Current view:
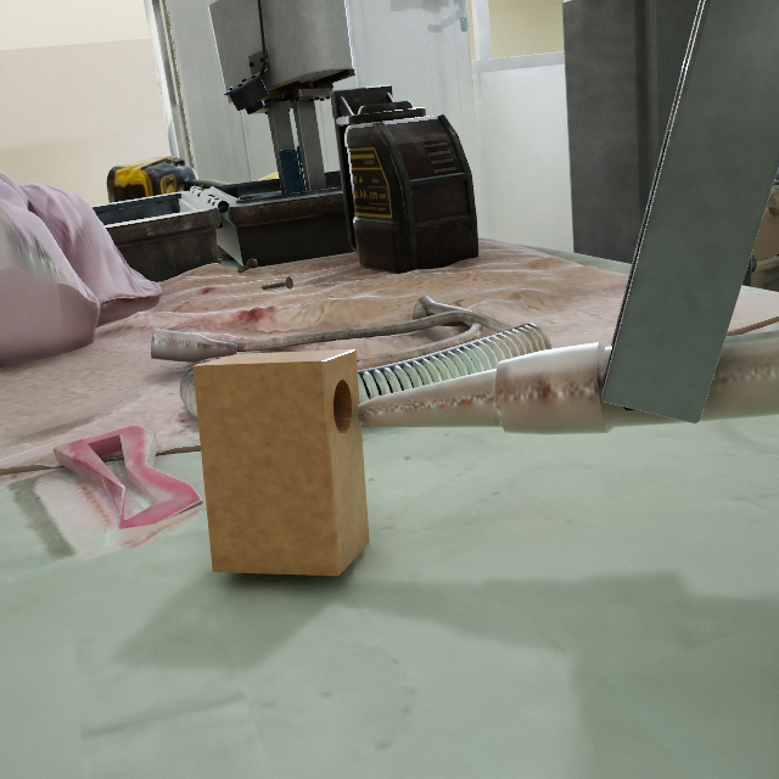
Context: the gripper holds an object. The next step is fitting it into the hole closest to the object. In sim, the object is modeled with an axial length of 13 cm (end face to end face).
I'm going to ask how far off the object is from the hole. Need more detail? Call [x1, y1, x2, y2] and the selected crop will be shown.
[290, 310, 550, 570]
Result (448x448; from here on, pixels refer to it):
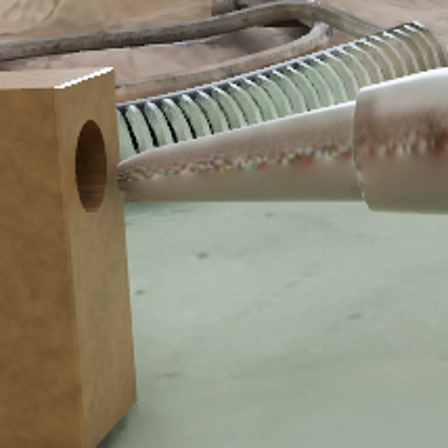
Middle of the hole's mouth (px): [91, 167]
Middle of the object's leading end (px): [122, 178]
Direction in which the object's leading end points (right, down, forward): [-0.94, 0.12, 0.32]
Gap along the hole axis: 1.5 mm
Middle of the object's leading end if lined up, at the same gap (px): [102, 166]
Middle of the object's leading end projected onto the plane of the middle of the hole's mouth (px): [112, 179]
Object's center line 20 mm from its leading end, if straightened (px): [262, 176]
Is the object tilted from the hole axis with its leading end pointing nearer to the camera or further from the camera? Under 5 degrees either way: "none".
none
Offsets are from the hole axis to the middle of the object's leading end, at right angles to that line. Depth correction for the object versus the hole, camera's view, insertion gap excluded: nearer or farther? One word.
nearer
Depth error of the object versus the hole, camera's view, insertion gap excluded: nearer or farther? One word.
farther
